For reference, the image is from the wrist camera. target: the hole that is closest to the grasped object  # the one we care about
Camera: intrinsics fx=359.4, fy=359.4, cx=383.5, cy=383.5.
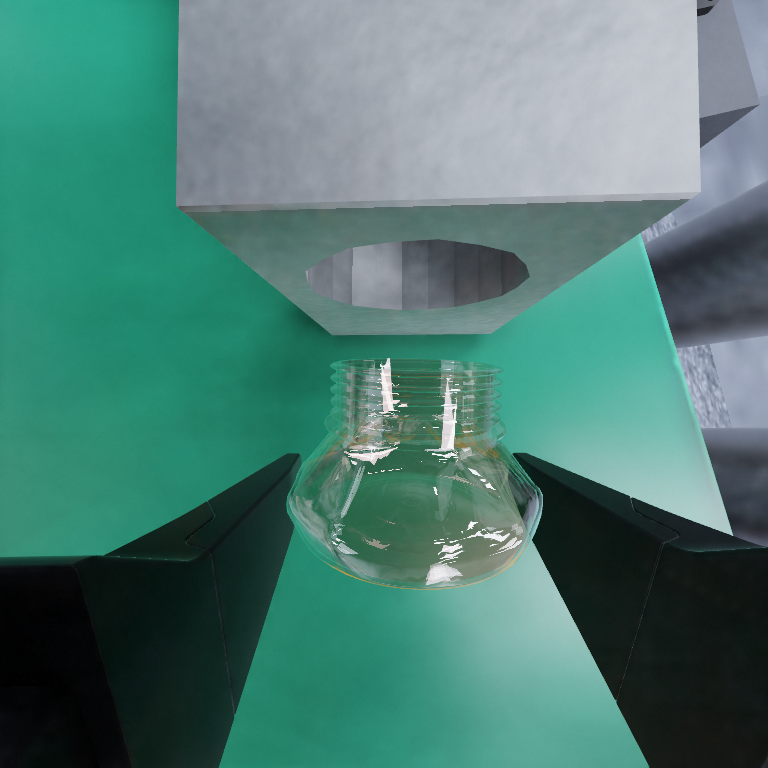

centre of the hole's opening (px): (414,285)
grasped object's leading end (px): (415,363)
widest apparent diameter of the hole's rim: 222 px
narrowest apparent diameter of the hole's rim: 69 px
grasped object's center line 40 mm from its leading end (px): (411,508)
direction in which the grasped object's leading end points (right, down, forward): [0.02, -0.99, -0.13]
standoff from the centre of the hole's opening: 20.5 mm
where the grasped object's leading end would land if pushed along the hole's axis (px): (415,285)
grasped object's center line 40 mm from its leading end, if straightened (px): (415,518)

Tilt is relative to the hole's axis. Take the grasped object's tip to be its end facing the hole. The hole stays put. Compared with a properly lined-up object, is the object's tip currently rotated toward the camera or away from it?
The tip is rotated 9° toward the camera.

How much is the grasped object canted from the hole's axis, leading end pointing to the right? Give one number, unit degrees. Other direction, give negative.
2

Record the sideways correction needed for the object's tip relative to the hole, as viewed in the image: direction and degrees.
Left, 2°

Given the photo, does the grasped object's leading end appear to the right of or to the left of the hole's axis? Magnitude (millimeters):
right, 0.2 mm
